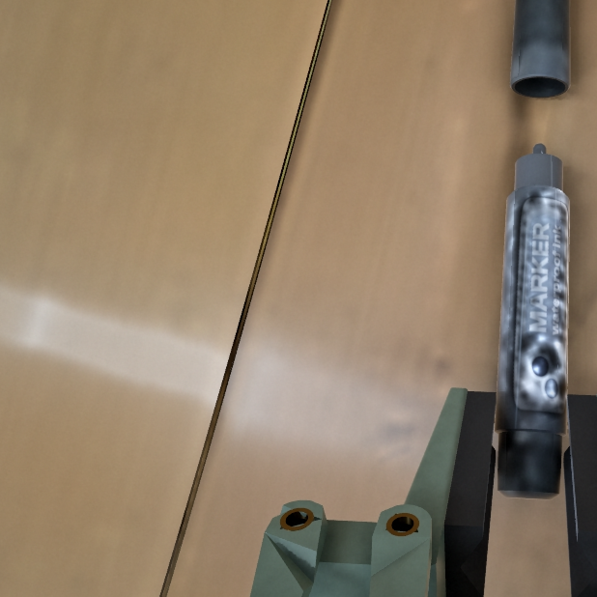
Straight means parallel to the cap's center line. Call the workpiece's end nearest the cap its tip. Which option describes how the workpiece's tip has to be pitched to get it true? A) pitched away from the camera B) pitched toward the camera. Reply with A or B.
B
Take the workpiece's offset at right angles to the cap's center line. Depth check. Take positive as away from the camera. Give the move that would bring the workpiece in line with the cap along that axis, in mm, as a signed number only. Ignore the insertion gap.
+3.0
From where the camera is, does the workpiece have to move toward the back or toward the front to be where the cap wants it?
back
